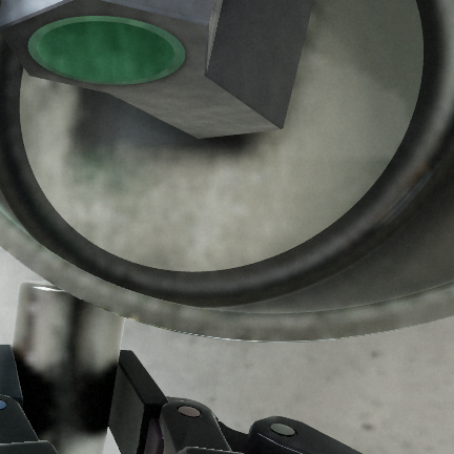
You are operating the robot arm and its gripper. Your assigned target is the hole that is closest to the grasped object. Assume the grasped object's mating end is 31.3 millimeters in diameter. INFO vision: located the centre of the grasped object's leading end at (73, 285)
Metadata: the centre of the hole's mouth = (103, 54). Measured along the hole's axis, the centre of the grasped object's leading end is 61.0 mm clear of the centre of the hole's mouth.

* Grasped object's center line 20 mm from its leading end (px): (64, 352)

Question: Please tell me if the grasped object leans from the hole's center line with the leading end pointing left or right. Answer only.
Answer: Left

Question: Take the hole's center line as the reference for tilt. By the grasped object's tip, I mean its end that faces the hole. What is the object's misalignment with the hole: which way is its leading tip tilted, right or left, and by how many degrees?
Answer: Left, 3.3 degrees

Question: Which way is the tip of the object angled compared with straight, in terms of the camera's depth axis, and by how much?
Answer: Toward the camera, 3.6°

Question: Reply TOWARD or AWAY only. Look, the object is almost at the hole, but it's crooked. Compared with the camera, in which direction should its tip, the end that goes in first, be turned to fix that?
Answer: AWAY

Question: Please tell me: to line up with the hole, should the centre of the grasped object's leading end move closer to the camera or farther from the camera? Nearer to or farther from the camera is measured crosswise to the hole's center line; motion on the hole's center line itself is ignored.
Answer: Closer

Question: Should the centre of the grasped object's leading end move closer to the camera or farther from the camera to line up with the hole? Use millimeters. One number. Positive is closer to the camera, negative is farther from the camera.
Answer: 7.3

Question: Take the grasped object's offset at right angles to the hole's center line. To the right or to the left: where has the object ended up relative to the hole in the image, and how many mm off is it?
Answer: To the right, 4.1 mm
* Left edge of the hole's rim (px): (37, 48)
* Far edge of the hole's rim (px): (99, 80)
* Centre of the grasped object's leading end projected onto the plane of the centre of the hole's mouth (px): (117, 67)
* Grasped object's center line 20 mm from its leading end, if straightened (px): (60, 352)
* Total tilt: 4.9°
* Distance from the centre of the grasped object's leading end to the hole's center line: 8.4 mm
